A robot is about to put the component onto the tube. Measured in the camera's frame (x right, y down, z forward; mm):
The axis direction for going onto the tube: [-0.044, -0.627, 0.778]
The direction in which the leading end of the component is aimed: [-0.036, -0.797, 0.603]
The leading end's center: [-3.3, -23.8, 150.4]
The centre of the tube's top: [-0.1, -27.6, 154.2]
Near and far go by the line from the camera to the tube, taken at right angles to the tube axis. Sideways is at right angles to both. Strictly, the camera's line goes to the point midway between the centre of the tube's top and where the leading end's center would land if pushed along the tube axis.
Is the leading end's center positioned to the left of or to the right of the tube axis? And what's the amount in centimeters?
left, 0.34 cm
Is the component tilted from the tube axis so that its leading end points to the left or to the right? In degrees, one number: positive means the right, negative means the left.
1.1
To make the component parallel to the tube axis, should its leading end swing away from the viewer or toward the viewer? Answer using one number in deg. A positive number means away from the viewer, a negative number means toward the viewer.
14.0
